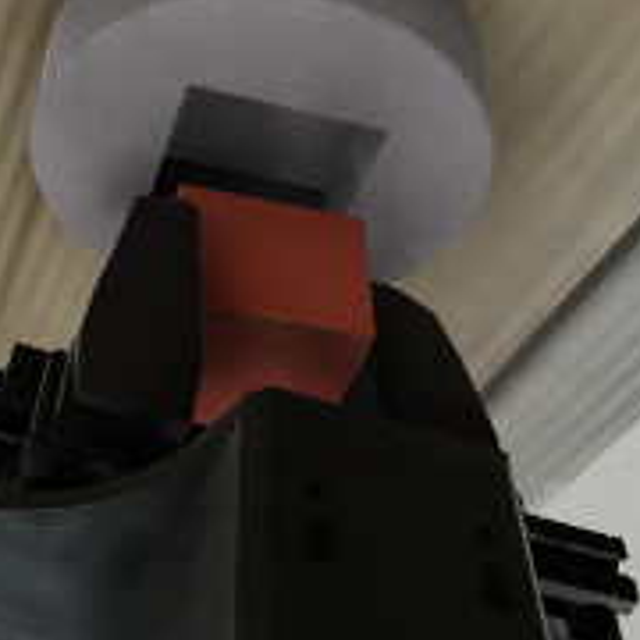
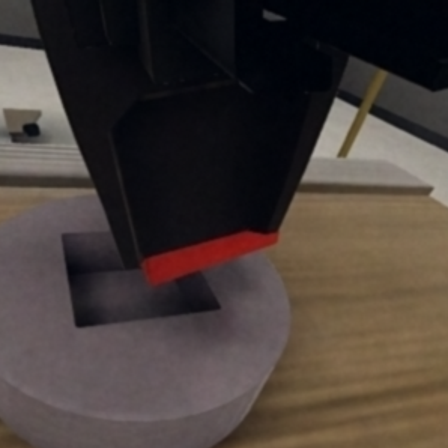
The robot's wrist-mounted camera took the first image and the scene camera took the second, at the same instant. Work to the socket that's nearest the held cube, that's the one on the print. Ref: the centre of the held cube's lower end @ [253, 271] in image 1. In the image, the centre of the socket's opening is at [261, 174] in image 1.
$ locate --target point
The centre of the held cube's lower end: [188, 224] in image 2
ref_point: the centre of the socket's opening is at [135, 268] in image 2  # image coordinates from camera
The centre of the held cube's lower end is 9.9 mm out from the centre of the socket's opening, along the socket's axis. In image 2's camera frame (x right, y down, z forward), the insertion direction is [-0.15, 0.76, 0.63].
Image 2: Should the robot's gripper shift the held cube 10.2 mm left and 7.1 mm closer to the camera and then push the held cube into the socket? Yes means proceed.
No. Tilt the held cube's back end 12 deg right and 9 deg farther from the camera, pivoting on its leading end. Turn it 4 deg clockwise, as seen from its back end. Then make that move, and push it straight in.
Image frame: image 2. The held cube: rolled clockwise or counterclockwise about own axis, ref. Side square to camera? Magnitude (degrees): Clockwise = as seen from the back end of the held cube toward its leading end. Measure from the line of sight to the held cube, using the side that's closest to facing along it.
counterclockwise, 22 deg
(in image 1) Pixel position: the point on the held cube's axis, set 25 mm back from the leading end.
[249, 378]
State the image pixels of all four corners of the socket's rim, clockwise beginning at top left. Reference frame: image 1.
[187, 83], [390, 131], [325, 252], [143, 212]
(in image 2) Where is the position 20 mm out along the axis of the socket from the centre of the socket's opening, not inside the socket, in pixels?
[145, 190]
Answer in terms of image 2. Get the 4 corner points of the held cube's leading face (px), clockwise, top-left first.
[111, 207], [215, 177], [278, 244], [151, 288]
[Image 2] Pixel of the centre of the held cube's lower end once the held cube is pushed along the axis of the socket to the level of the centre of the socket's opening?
[180, 258]
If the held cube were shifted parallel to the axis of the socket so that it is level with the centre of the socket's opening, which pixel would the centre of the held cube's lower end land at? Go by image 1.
[256, 224]
